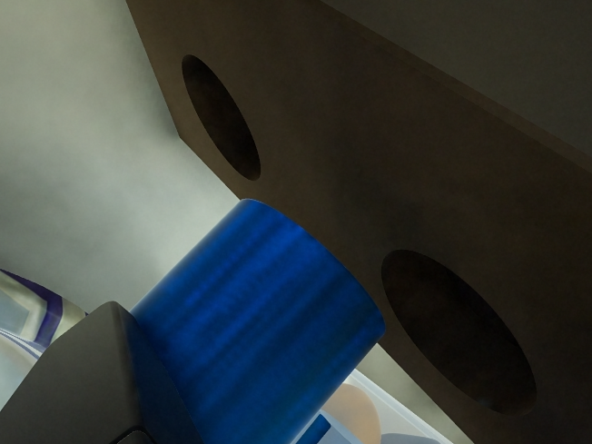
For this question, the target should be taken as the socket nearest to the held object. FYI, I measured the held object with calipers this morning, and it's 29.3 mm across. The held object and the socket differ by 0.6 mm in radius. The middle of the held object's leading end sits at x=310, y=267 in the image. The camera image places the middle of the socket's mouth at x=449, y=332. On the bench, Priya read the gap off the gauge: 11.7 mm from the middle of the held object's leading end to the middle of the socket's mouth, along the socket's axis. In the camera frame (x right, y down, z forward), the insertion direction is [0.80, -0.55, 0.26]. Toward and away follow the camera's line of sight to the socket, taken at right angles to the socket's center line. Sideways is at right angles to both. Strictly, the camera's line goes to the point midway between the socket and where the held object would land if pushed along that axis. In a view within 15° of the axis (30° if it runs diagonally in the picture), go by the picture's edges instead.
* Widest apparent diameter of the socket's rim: 212 px
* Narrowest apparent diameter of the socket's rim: 82 px
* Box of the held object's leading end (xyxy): [240, 196, 387, 333]
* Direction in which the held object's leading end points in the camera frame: [0.67, -0.71, 0.21]
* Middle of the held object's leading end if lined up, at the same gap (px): x=392, y=378
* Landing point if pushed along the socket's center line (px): x=368, y=226
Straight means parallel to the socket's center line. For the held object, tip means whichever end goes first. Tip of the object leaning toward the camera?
Yes
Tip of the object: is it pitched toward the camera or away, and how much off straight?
Toward, 5°
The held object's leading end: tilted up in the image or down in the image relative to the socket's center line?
Up
